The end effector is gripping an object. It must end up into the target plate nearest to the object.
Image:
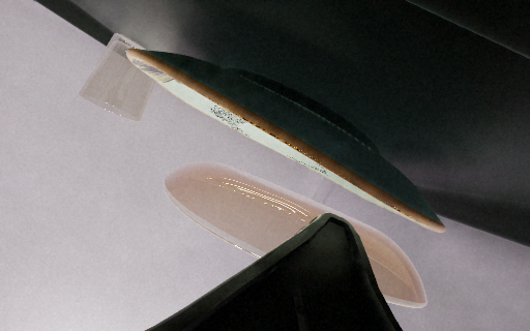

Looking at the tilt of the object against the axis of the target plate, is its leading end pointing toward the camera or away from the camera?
Away

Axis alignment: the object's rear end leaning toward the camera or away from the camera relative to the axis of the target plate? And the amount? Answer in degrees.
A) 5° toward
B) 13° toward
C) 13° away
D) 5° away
A

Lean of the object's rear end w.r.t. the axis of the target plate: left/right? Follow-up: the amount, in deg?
Right, 6°
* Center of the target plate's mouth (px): (275, 143)
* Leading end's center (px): (292, 192)
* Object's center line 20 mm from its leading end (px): (280, 222)
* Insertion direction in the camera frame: [0.47, -0.88, -0.05]
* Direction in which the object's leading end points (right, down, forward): [0.39, -0.92, 0.03]
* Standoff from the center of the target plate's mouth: 23.2 mm
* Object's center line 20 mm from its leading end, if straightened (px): (277, 220)
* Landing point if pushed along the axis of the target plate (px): (310, 160)
